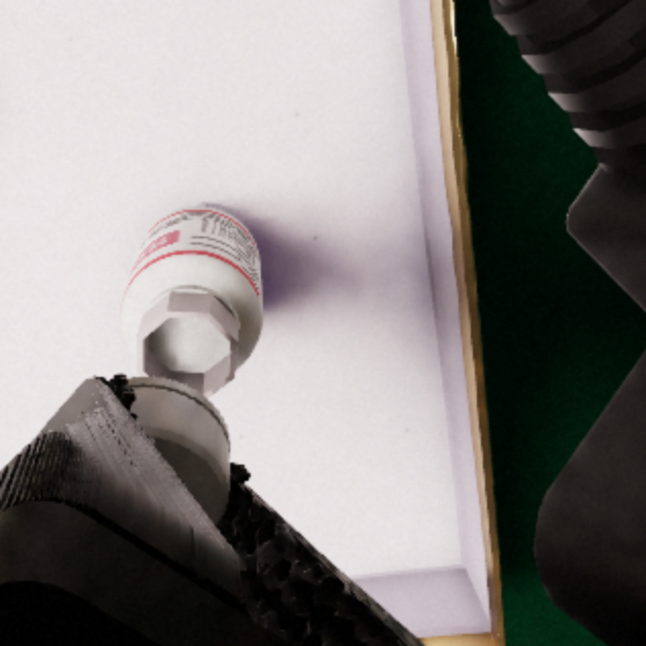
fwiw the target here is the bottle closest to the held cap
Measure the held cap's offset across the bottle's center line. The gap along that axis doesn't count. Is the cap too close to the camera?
Yes.
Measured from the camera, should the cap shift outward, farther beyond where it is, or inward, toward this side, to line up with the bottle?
Outward
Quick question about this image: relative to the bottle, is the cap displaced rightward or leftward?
It's displaced leftward.
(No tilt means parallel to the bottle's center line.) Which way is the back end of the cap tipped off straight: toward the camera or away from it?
The back end is tipped away from the camera.
